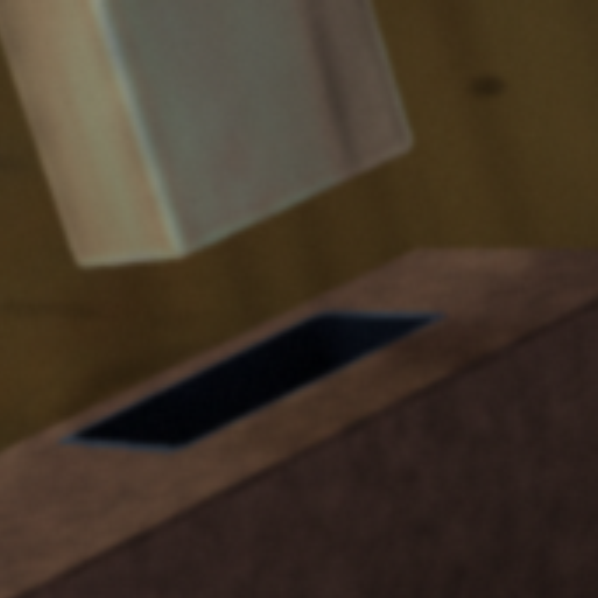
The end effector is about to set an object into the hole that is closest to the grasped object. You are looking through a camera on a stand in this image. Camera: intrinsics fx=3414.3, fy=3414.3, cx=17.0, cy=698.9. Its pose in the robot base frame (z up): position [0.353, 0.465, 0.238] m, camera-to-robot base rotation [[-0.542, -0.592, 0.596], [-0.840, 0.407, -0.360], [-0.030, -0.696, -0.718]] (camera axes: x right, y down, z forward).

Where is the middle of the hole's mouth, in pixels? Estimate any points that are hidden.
(252, 378)

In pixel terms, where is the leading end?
(247, 209)

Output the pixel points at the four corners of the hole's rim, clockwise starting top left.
(69, 437), (317, 315), (436, 318), (180, 447)

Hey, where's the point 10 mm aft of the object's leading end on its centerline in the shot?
(207, 86)

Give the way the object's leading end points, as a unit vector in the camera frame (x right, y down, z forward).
[0.32, 0.91, 0.27]

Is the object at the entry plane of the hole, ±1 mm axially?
No

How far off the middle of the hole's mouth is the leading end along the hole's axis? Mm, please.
14 mm

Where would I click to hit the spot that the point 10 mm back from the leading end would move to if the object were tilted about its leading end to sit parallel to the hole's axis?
(210, 86)

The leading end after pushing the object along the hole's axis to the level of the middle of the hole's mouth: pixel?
(297, 375)

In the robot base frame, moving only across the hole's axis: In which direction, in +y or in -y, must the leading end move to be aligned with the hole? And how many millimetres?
1 mm +y

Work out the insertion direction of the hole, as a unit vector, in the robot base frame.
[-0.51, 0.00, -0.86]

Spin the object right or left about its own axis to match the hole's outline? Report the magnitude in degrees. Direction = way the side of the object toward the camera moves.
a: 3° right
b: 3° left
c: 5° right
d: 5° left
b

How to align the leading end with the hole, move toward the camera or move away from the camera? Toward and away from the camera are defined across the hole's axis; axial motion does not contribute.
Away

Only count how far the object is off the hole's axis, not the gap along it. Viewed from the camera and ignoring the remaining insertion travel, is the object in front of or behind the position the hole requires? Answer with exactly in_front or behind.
in_front

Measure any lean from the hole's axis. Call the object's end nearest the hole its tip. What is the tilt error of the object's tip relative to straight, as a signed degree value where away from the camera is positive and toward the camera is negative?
-2°

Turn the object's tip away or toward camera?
away

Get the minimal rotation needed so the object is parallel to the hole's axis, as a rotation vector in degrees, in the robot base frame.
[0, -3, 0]
